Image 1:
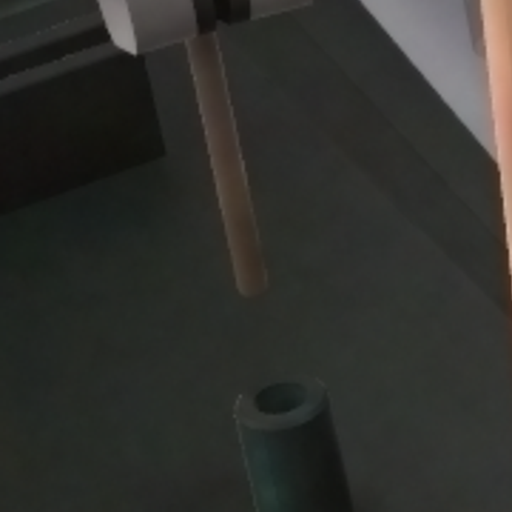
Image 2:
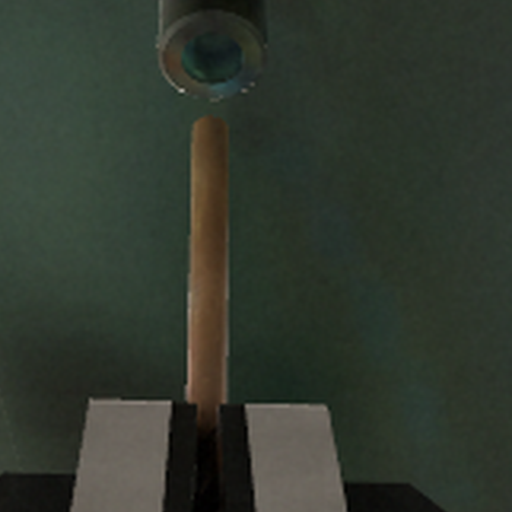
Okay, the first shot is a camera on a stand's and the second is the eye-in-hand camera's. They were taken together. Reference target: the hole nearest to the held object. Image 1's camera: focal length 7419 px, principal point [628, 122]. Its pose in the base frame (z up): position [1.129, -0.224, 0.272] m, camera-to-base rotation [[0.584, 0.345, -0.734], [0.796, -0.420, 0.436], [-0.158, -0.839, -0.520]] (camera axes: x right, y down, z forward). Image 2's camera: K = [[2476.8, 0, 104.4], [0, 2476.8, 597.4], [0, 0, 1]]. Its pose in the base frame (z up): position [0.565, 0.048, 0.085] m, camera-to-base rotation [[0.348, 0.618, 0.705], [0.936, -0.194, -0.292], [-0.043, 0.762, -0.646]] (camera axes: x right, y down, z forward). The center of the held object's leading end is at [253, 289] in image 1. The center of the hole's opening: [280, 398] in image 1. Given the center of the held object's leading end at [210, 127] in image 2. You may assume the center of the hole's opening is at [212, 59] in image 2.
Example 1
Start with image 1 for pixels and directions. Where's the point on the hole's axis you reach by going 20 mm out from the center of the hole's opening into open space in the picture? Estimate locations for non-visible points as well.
[235, 195]
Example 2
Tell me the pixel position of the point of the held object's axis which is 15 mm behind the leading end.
[221, 136]
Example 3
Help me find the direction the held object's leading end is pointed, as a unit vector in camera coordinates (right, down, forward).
[0.15, 0.84, 0.53]
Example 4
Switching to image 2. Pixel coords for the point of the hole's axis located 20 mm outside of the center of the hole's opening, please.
[207, 243]
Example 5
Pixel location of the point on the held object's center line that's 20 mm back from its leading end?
[207, 329]
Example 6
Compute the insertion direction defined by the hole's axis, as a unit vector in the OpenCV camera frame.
[0.04, -0.76, 0.65]
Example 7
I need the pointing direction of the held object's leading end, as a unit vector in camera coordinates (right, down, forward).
[0.04, -0.77, 0.64]
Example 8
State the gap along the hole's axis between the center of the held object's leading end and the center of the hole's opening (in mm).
9.8
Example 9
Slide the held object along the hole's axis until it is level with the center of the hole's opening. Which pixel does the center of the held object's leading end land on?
[212, 40]
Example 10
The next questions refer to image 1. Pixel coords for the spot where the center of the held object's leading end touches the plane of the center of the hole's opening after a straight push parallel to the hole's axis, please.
[275, 388]
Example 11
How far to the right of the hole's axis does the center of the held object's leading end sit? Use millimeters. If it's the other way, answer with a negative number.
-0.2
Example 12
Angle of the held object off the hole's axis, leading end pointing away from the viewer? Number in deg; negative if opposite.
+1
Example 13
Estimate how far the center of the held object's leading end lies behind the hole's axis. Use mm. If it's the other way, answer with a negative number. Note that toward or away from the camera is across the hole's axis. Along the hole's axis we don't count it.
+1.6
